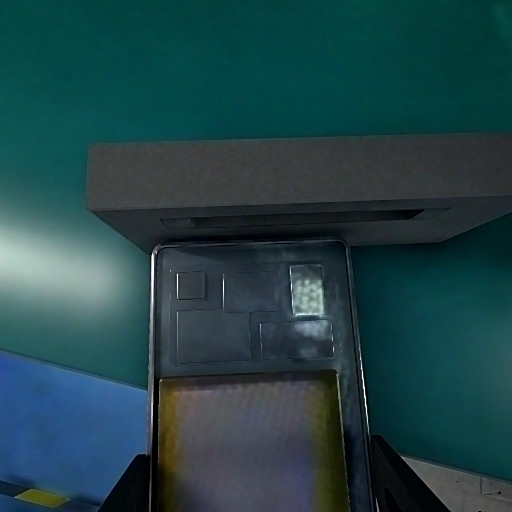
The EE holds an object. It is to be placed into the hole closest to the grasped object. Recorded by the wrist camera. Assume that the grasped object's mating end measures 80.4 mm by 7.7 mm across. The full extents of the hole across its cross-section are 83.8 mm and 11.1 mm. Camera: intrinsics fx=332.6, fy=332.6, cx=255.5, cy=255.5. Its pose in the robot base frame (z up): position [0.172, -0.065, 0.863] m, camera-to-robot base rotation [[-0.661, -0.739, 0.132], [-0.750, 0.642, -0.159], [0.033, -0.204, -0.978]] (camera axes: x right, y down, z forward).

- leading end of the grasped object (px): [251, 240]
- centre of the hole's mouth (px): [305, 218]
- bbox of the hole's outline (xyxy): [186, 209, 426, 228]
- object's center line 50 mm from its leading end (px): [256, 366]
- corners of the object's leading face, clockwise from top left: [156, 241], [345, 235], [340, 240], [161, 246]
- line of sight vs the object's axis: 75 degrees
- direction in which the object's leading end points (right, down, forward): [-0.04, -0.98, 0.21]
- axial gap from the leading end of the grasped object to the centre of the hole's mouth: 2.4 mm
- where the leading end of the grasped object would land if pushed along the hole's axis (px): [251, 235]

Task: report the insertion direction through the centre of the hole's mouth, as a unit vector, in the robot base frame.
[0.78, -0.62, 0.00]

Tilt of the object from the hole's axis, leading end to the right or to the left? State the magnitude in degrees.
right, 1 degree

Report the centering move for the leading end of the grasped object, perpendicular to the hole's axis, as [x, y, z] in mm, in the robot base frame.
[-11.9, -15.1, 19.3]

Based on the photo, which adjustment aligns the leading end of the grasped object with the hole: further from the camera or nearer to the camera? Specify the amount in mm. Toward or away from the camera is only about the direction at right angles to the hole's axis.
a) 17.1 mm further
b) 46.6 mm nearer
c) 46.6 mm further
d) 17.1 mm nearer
d

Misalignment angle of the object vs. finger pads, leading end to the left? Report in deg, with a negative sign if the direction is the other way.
0

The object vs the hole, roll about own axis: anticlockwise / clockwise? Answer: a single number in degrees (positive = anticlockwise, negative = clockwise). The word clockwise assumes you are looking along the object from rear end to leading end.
1

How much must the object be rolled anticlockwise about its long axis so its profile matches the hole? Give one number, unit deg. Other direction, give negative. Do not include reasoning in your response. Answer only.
-1
